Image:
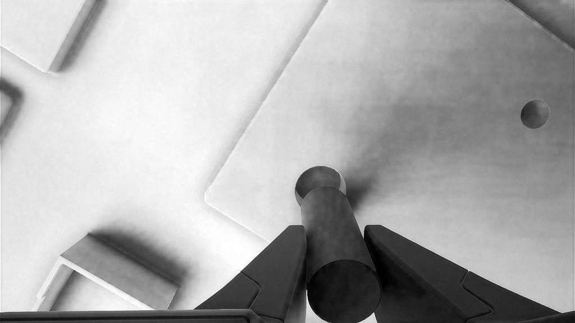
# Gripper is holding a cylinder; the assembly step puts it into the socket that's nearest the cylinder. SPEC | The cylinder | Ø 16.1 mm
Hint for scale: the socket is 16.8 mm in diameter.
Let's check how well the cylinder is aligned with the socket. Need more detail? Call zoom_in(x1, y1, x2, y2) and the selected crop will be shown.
zoom_in(240, 100, 420, 280)
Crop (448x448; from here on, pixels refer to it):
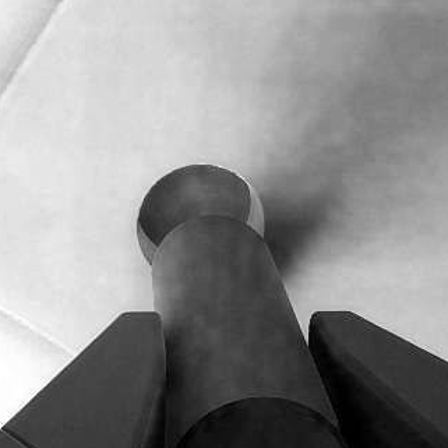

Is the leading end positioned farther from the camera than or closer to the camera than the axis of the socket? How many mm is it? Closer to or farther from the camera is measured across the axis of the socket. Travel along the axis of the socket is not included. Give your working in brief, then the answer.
Leading end at (212, 271), socket at (200, 226)
Gap along the axis ≈ 2.0 mm
Pushed straight in, it lands at (210, 267)
Its miss has a component of 41.6 px farther from the camera
Scale that way ≈ 7.23 px/mm
Offset = 41.6 / 7.23 = 5.8 mm
Final answer: farther, 5.8 mm

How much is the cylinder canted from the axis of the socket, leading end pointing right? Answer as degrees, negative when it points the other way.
2

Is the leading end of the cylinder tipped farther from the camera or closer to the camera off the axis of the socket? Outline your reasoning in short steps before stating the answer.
Leading end at (212, 271)
30 mm back along its center line: (236, 379)
If it were straight, that would be at (239, 357)
The difference has a component of 19.9 px farther from the camera
At about 9.09 px/mm, that's 19.9 / 9.09 = 2.2 mm
Its tail end leans asin(2.2 / 30) = 4° that way, so its leading end points closer to the camera
Final answer: closer
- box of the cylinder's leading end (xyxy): [151, 214, 273, 327]
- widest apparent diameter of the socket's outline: 126 px
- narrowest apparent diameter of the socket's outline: 121 px
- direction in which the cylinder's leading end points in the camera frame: [0.00, -0.26, 0.97]
